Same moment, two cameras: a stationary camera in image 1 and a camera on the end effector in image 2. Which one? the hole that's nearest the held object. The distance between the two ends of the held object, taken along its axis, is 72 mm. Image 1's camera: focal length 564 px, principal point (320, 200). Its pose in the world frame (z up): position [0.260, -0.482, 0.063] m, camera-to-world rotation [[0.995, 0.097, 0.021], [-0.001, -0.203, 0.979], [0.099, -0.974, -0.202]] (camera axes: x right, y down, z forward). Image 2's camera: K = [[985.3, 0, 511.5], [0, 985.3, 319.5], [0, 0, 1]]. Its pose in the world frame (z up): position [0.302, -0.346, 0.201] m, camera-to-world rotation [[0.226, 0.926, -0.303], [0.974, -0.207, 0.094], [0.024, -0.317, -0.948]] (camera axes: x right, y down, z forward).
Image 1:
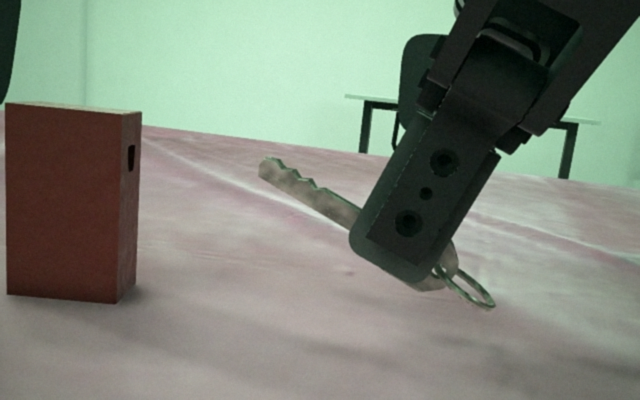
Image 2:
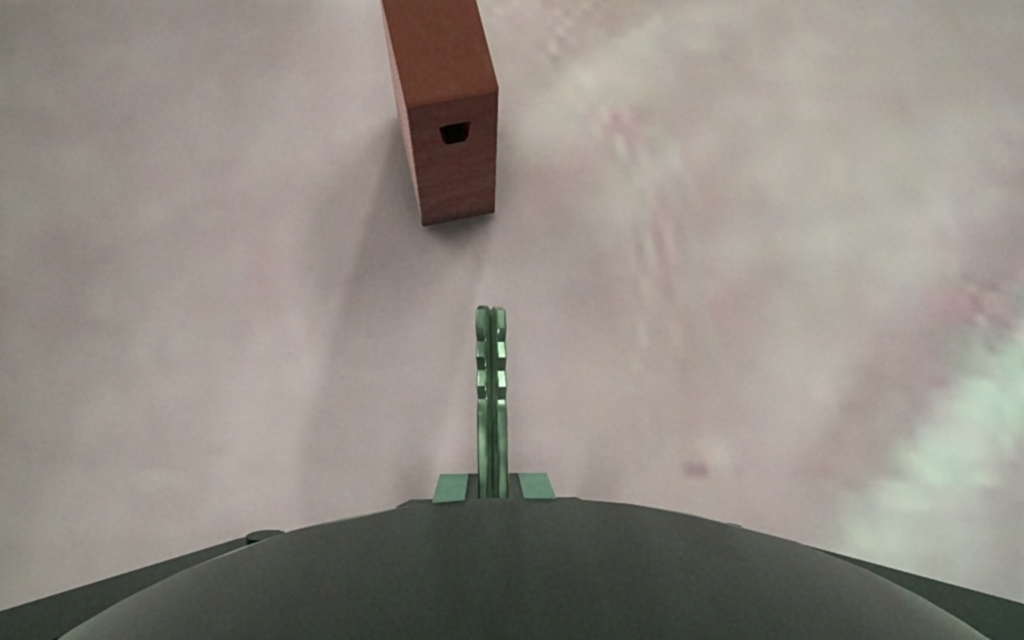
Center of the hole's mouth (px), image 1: (131, 158)
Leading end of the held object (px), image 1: (261, 164)
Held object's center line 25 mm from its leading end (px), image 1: (341, 211)
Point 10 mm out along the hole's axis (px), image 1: (168, 161)
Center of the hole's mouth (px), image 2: (455, 133)
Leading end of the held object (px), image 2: (490, 305)
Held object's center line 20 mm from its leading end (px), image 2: (492, 420)
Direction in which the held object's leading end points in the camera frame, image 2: [-0.01, -1.00, -0.08]
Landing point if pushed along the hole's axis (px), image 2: (448, 129)
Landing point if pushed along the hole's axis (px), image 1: (130, 151)
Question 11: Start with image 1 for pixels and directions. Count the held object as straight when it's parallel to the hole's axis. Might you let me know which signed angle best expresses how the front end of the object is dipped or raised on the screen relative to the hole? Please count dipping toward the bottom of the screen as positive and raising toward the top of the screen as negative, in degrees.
-25°
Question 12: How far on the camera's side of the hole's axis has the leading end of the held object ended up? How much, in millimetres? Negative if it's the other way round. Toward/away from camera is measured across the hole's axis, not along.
1.5
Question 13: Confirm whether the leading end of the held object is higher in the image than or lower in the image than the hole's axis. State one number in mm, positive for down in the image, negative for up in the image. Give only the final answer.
-1.8
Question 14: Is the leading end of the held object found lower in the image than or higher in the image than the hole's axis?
Higher
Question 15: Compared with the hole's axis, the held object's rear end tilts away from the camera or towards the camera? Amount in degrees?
8° towards
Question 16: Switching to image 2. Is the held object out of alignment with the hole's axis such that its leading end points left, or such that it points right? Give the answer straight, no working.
Right
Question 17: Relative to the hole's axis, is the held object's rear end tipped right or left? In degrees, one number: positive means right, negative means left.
-13
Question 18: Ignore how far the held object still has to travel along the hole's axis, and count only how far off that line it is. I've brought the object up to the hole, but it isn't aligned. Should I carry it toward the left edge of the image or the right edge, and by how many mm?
The right edge, 1.0 mm
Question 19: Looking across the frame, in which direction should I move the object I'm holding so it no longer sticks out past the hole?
To the right.
